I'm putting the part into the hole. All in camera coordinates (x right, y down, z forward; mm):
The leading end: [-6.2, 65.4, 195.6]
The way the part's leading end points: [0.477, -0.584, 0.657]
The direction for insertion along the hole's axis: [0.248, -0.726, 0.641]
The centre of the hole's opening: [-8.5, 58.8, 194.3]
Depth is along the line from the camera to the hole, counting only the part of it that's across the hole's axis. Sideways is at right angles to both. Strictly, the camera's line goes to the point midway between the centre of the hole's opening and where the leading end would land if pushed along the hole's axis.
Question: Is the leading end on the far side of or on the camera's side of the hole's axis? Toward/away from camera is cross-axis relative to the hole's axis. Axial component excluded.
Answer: far side
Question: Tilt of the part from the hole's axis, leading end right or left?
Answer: right
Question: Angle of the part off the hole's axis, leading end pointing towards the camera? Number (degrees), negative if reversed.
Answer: -4.1
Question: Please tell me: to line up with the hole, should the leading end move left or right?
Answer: left
